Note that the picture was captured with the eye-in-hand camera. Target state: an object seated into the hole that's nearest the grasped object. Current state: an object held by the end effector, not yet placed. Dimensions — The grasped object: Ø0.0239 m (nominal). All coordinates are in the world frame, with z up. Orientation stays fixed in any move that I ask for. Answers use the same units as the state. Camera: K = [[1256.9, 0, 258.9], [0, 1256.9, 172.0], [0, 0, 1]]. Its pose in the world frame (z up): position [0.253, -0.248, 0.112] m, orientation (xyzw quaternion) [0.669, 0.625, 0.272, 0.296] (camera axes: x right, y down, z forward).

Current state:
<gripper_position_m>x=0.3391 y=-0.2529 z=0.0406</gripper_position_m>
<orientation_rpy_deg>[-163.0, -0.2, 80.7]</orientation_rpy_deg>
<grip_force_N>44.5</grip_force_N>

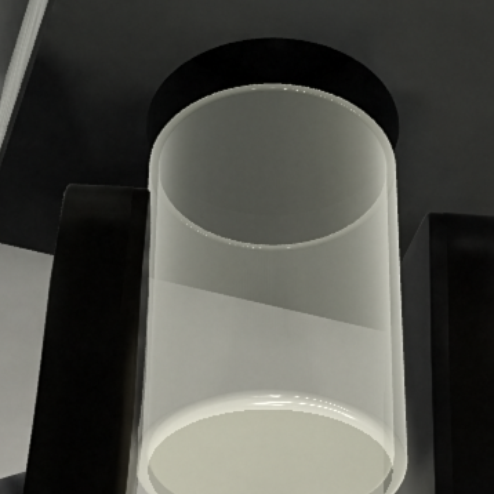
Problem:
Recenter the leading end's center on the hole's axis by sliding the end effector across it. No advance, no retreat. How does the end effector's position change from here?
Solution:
x=-0.0023 y=0.0002 z=0.0000
